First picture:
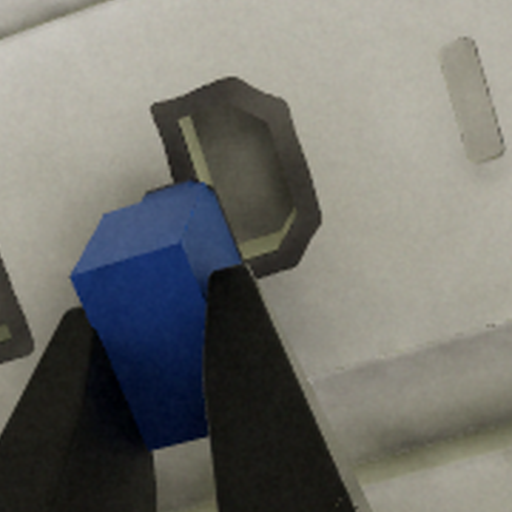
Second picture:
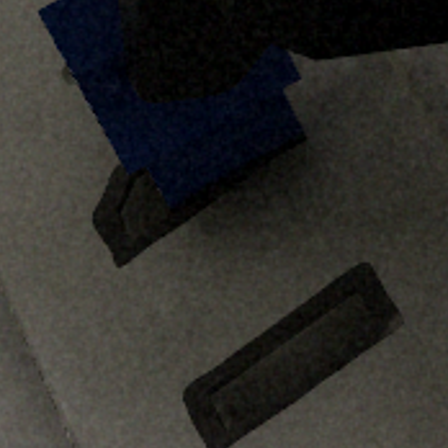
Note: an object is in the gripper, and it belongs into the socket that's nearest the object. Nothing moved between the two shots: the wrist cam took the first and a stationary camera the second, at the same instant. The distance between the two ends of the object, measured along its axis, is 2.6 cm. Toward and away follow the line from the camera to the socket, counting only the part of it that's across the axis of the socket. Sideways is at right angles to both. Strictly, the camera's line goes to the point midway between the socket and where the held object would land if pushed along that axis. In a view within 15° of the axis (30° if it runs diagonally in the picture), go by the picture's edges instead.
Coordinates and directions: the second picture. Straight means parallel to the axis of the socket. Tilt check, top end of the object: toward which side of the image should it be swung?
Left
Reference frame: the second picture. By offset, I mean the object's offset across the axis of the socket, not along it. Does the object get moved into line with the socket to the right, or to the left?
left
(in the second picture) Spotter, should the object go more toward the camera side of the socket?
No
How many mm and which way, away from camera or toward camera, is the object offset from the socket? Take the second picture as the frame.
7.0 mm toward the camera.
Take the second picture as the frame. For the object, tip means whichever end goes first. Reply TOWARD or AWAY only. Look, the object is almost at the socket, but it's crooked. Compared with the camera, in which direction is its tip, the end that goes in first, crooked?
AWAY
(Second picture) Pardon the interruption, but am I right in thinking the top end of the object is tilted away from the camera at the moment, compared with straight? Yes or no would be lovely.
No
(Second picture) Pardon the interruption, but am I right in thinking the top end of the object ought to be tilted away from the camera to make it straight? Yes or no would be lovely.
Yes
